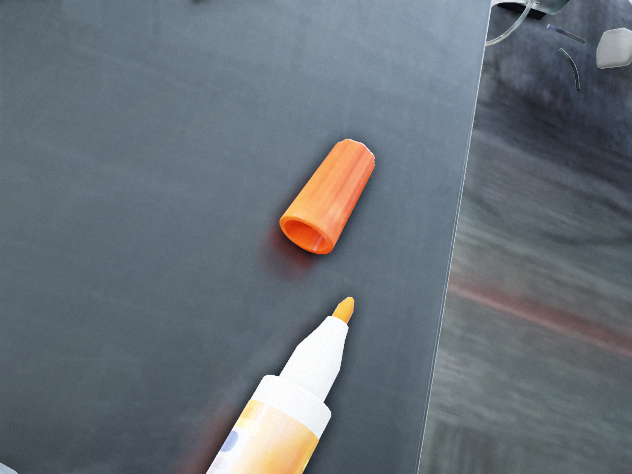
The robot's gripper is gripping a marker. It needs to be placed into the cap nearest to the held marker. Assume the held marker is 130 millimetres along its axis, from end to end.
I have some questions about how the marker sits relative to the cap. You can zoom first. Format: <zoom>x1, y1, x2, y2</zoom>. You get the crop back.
<zoom>250, 160, 540, 450</zoom>
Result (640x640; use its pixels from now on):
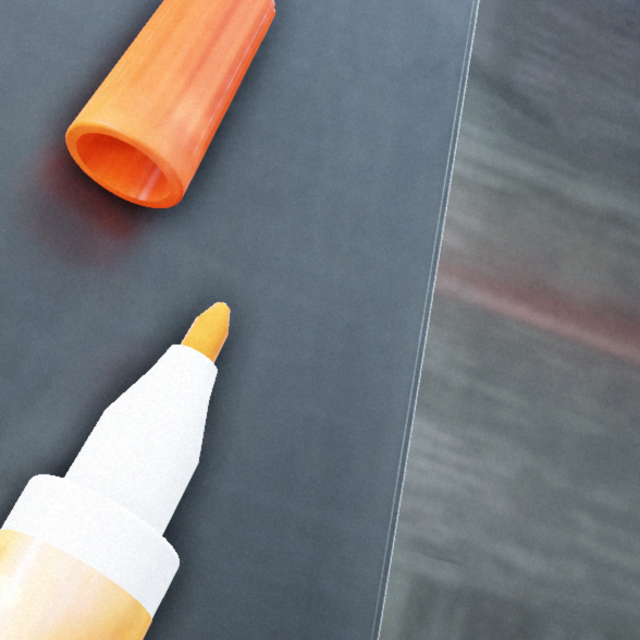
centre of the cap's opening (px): (122, 167)
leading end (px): (225, 303)
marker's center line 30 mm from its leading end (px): (79, 567)
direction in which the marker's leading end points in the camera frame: [0.47, -0.76, 0.45]
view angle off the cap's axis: 64 degrees
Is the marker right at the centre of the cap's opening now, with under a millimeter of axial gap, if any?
no
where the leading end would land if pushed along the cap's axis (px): (263, 232)
